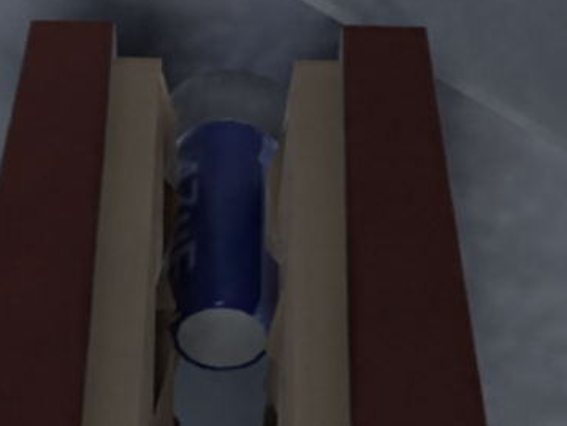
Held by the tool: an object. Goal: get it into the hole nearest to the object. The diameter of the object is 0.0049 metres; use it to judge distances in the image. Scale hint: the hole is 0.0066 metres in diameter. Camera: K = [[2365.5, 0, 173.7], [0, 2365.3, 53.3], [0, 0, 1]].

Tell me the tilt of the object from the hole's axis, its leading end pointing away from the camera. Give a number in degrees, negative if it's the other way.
+5
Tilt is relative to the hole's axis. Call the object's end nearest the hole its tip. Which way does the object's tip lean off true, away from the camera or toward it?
Away
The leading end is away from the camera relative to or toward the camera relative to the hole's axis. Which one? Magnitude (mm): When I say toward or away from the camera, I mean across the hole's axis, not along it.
0 mm
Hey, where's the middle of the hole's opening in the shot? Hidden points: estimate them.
(238, 120)
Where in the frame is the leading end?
(226, 152)
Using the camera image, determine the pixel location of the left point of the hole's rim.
(165, 106)
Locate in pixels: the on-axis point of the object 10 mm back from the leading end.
(222, 321)
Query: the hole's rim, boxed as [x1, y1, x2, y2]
[166, 70, 310, 169]
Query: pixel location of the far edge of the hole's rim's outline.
(228, 168)
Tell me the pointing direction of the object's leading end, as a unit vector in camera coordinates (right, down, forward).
[0.04, -0.67, 0.74]
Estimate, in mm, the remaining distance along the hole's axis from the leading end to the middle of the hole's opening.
2 mm
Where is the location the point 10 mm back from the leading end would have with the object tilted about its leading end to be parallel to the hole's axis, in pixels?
(192, 329)
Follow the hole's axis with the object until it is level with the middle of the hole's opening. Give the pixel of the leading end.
(232, 121)
